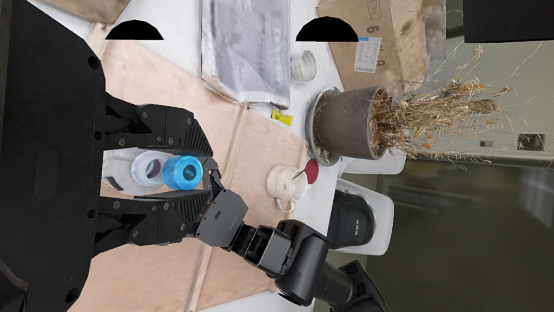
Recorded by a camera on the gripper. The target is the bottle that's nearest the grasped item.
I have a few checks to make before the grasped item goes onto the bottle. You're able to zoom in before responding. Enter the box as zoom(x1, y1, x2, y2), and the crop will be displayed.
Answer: zoom(110, 120, 210, 220)
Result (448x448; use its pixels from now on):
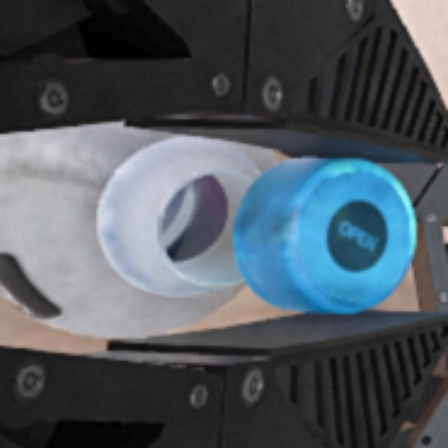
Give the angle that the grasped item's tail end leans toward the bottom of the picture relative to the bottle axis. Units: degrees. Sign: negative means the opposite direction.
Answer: -8.5
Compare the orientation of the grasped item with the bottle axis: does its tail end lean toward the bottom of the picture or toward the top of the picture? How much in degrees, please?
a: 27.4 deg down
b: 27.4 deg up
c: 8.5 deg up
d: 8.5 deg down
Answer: c
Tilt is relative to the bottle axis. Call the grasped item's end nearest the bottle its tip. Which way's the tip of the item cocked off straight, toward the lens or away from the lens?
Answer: Toward
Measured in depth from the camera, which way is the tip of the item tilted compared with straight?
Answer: Toward the camera
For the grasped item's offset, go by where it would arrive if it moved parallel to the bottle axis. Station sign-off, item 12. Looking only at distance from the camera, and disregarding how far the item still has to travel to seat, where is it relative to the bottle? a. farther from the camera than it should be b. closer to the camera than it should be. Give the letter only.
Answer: a
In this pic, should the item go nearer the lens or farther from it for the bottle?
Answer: Nearer
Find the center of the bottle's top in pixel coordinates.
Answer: (220, 226)
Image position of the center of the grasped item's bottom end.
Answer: (303, 233)
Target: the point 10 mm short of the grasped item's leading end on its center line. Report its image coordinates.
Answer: (335, 235)
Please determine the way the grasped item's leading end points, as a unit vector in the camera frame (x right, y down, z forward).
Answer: [-0.86, 0.01, 0.52]
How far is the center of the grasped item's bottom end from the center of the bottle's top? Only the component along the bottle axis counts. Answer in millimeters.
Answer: 8 mm
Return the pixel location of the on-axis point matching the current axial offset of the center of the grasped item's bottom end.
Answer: (237, 231)
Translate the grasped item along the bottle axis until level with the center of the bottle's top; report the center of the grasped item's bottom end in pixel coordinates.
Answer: (286, 229)
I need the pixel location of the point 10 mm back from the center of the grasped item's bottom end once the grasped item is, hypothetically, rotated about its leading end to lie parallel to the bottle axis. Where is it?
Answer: (327, 240)
